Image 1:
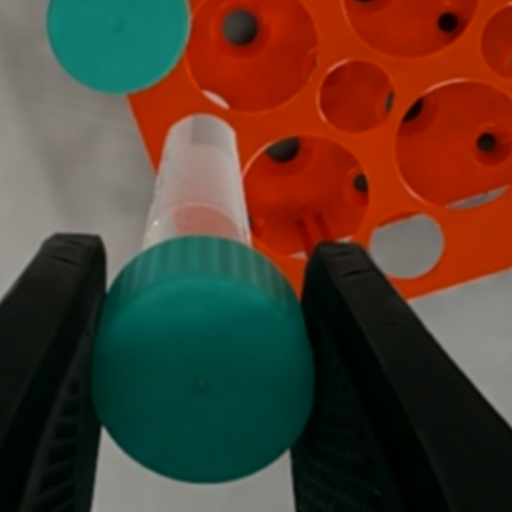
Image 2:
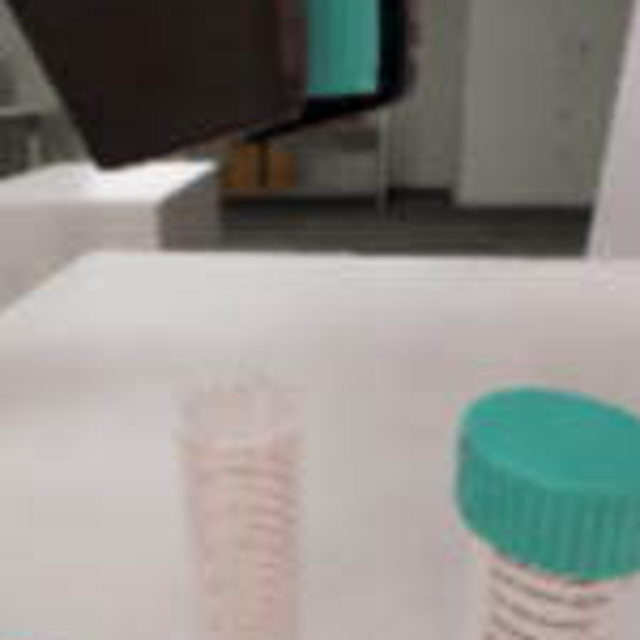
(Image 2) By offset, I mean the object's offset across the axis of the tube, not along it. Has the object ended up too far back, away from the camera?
No
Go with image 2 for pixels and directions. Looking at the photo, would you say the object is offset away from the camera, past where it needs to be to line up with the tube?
No
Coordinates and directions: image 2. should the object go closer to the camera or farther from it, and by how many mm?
farther from the camera, 3.6 mm
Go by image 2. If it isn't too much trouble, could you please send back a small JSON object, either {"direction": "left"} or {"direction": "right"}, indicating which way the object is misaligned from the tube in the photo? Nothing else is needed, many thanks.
{"direction": "right"}
